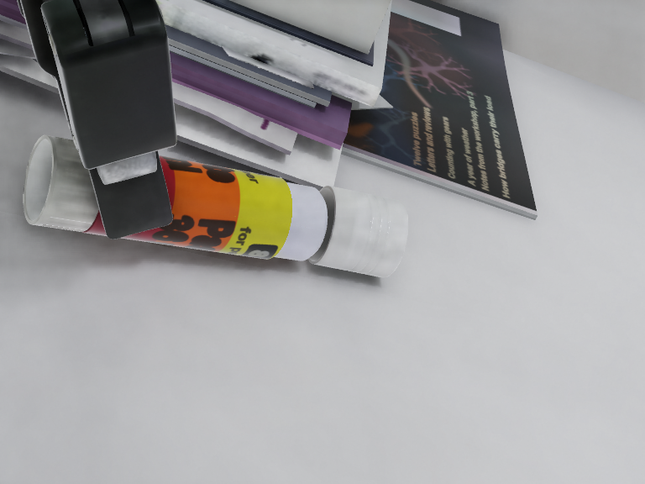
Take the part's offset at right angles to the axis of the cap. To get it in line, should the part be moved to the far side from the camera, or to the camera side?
To the far side from the camera, 1.9 mm.
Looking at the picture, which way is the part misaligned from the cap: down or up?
Down
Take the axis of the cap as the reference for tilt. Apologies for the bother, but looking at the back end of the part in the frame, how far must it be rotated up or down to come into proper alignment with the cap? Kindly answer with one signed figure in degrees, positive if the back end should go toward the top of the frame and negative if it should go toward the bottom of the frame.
+1.7°
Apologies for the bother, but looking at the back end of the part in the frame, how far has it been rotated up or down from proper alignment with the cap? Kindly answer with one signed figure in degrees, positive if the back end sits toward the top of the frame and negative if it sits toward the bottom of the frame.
-1.7°
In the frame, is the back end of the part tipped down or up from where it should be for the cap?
down
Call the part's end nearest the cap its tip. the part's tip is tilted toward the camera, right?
no
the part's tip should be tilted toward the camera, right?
yes
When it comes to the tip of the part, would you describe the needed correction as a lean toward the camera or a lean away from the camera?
Toward
